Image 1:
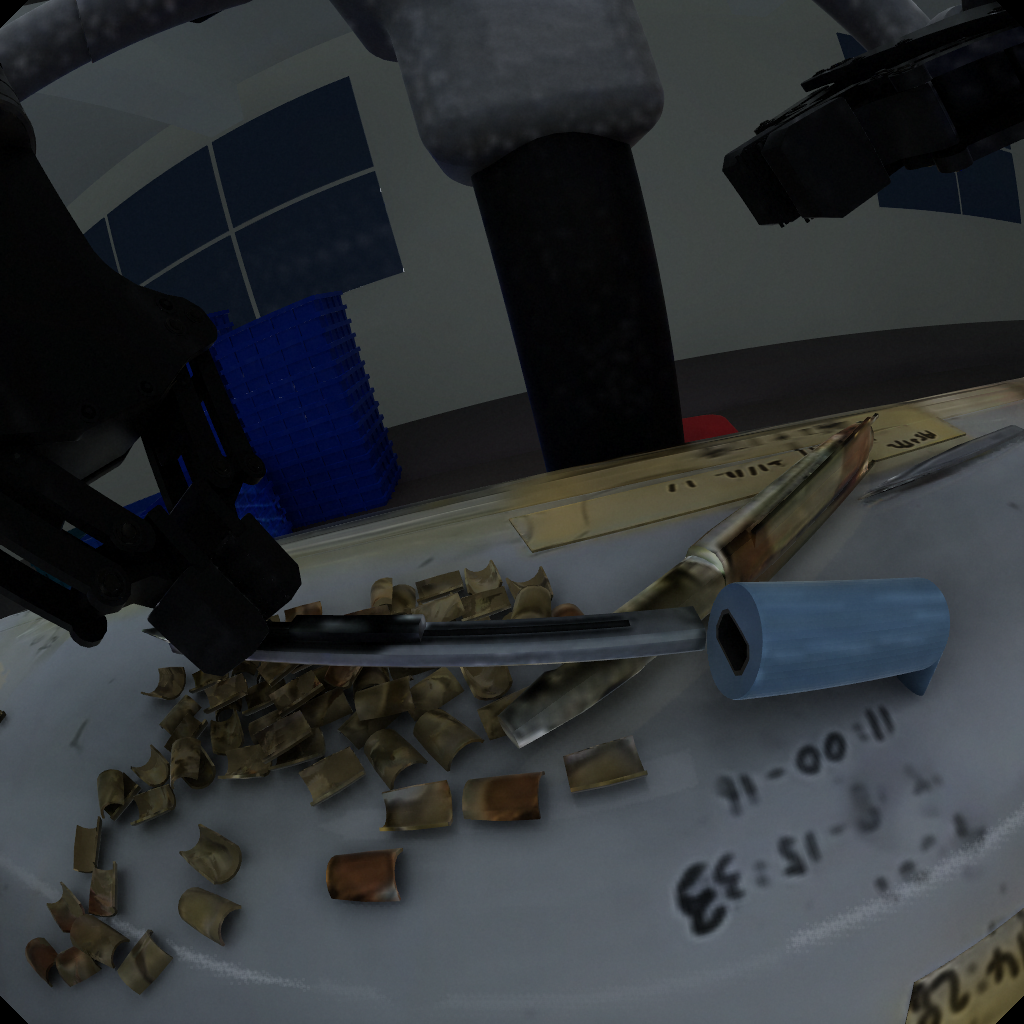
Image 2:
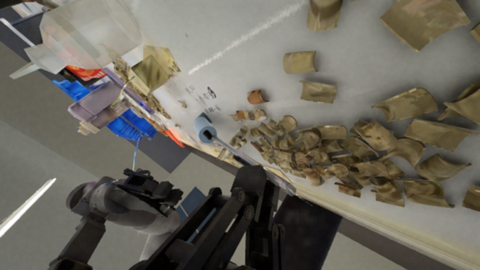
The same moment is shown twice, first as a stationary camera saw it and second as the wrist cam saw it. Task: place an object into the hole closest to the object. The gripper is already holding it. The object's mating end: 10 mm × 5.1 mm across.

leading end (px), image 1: [697, 627]
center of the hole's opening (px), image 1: [731, 641]
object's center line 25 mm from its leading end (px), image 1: [563, 639]
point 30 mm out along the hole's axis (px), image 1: [559, 645]
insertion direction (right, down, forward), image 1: [1.00, 0.04, 0.05]
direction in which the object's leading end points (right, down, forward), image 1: [1.00, -0.06, -0.06]
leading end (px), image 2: [215, 138]
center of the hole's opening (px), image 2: [208, 134]
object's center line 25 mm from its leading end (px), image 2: [225, 145]
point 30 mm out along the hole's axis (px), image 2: [214, 144]
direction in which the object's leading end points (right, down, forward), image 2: [-0.51, -0.24, 0.83]
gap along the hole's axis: 2.7 mm
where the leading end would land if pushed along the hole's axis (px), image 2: [215, 137]
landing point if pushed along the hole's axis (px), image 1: [710, 627]
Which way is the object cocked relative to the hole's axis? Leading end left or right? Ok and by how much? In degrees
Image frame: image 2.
8 degrees left
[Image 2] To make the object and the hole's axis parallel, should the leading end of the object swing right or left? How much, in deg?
8 degrees right
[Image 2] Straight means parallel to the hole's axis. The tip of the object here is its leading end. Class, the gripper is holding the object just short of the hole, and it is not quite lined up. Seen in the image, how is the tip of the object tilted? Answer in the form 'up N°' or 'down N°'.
down 2°
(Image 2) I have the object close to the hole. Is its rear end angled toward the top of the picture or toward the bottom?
Top
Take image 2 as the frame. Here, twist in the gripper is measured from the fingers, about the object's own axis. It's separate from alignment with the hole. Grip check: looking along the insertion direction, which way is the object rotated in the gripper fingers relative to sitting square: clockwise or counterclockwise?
Counterclockwise
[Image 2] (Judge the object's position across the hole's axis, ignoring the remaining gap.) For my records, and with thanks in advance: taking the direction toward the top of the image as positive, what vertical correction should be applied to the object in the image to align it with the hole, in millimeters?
+4.4 mm
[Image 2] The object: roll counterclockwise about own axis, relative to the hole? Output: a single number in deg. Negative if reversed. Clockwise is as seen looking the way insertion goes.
+8
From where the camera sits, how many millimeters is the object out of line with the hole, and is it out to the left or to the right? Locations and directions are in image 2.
7.6 mm, to the right
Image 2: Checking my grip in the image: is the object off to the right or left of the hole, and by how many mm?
Right, 7.6 mm
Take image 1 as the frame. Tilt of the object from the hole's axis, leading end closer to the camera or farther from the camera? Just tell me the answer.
closer
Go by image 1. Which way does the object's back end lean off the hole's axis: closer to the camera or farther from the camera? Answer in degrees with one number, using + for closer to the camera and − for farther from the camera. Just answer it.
-8
